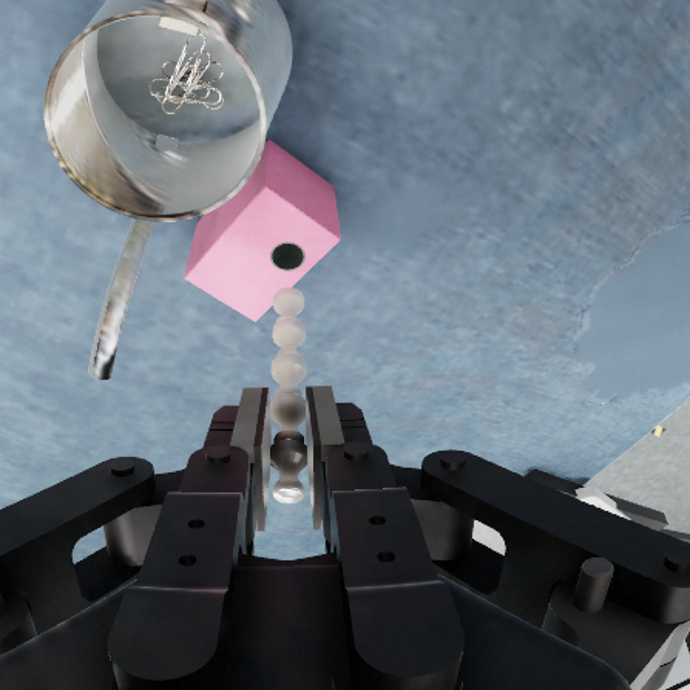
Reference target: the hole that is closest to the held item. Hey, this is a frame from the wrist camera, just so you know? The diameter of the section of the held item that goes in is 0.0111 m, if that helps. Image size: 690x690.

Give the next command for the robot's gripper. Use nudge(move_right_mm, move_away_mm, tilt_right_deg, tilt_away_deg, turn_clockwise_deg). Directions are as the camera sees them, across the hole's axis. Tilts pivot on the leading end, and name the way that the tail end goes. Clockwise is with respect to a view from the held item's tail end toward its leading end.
nudge(-0.5, -2.8, 0, -1, 0)
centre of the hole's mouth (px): [287, 256]
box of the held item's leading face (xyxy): [273, 286, 304, 309]
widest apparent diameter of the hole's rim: 32 px
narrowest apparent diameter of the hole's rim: 26 px
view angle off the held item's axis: 40 degrees
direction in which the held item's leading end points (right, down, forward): [0.02, -0.57, 0.82]
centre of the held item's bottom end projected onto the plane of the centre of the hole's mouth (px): [289, 262]
